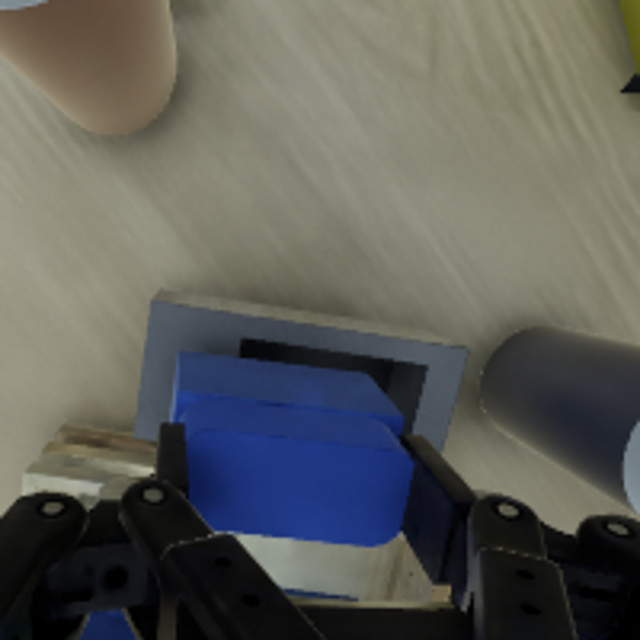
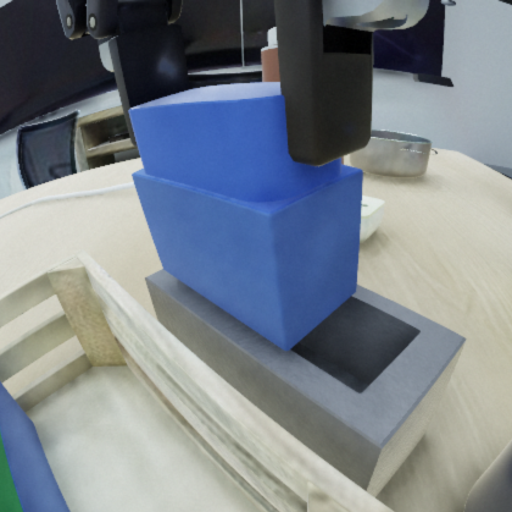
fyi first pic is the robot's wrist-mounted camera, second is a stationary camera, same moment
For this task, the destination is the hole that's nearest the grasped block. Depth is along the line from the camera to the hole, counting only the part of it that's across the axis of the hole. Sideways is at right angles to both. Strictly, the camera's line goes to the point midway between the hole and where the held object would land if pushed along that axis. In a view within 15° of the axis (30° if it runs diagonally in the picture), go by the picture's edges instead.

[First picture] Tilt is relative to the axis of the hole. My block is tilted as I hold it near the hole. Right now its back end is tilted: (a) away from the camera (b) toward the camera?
a
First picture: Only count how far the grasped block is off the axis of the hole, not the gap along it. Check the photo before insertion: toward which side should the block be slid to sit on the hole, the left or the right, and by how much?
The right, 18.7 mm
